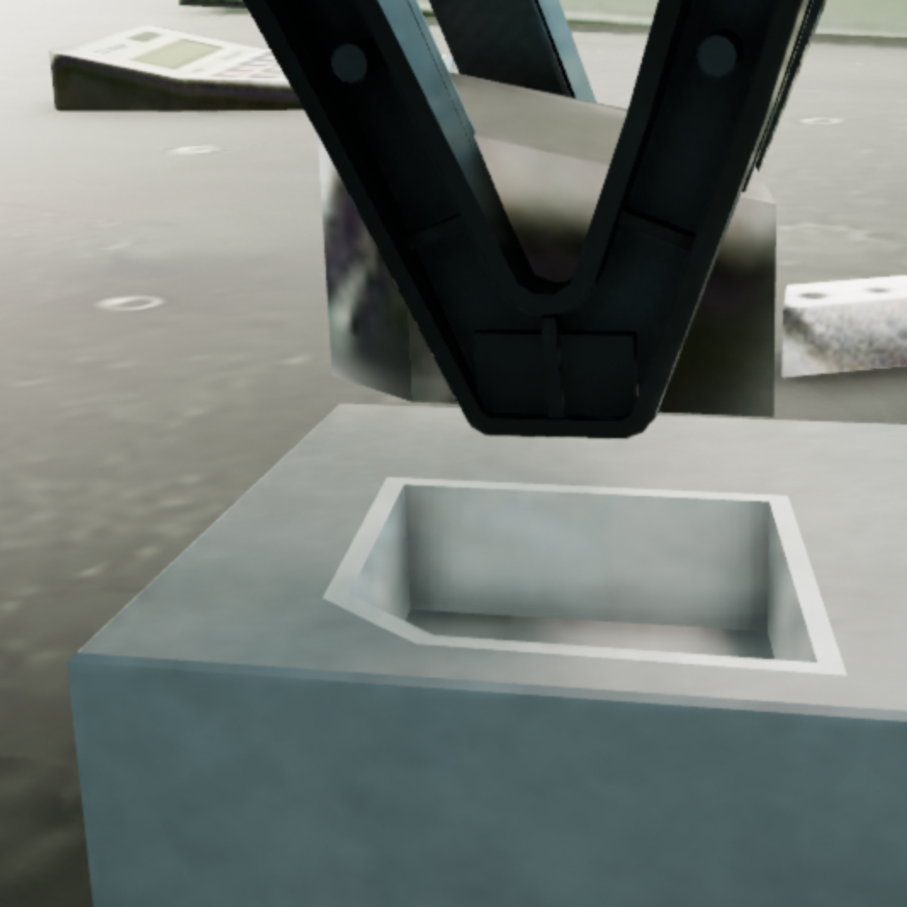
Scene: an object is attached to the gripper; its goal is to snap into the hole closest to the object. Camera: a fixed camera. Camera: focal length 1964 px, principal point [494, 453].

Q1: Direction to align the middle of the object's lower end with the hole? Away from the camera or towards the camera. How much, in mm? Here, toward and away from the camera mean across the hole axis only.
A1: towards, 0.8 mm

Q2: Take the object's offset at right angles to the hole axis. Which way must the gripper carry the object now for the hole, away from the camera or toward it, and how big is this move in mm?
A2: Toward the camera, 0.8 mm.

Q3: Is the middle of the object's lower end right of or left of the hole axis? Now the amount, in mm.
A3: left, 2.0 mm

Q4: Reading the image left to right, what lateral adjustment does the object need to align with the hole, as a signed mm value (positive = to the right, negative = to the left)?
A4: +2.0 mm

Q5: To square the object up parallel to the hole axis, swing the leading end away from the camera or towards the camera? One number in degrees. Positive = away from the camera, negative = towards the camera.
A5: -0.1
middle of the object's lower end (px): [556, 351]
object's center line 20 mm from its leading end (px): [551, 113]
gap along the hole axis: 18.8 mm
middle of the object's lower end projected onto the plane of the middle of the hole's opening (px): [561, 559]
